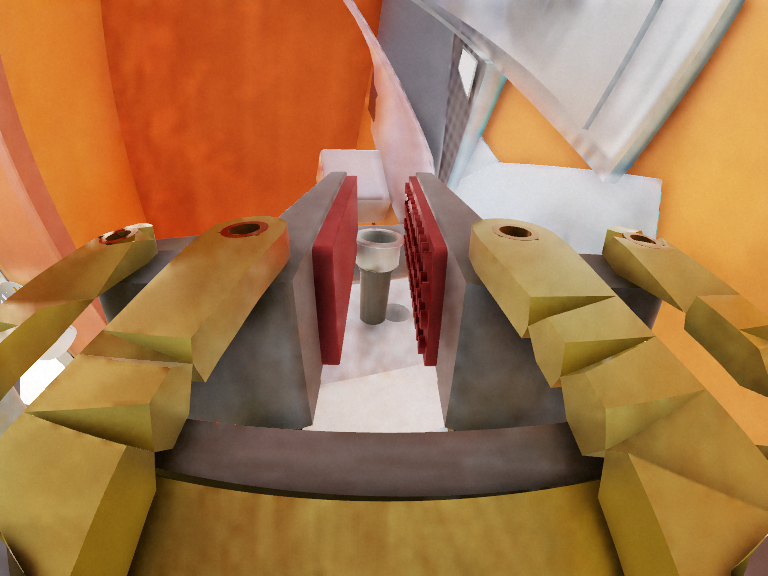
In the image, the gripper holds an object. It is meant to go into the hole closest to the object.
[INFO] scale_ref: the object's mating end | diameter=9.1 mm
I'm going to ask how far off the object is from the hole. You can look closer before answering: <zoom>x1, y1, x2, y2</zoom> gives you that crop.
<zoom>280, 220, 430, 370</zoom>
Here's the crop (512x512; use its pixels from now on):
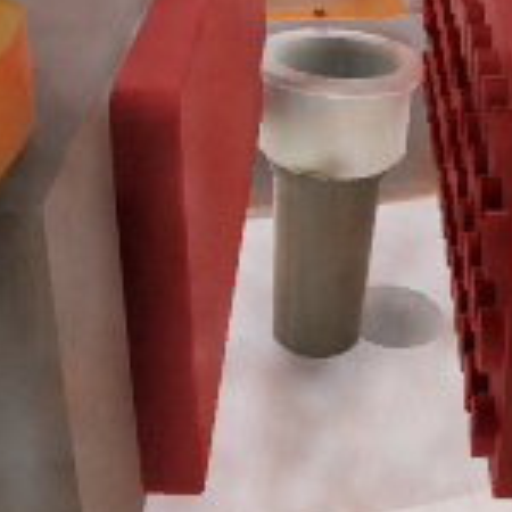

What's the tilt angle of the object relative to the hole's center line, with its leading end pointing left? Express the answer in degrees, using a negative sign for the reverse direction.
-2

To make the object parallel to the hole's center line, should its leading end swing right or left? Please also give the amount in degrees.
2 deg left

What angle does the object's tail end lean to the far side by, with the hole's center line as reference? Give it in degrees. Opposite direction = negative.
+7

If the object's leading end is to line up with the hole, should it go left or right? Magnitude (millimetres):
7.0 mm right

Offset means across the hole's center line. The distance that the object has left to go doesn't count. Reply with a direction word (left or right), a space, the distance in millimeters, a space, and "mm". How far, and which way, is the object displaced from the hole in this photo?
left 7.0 mm

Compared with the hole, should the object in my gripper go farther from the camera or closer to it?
It should go farther from the camera.
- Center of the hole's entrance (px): (392, 315)
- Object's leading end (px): (315, 338)
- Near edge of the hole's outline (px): (389, 347)
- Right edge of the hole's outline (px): (445, 322)
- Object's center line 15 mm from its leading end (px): (326, 191)
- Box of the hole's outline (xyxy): [340, 284, 444, 348]
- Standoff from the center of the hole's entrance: 1.1 mm
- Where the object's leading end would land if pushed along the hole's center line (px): (314, 347)
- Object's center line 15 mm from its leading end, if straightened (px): (330, 201)
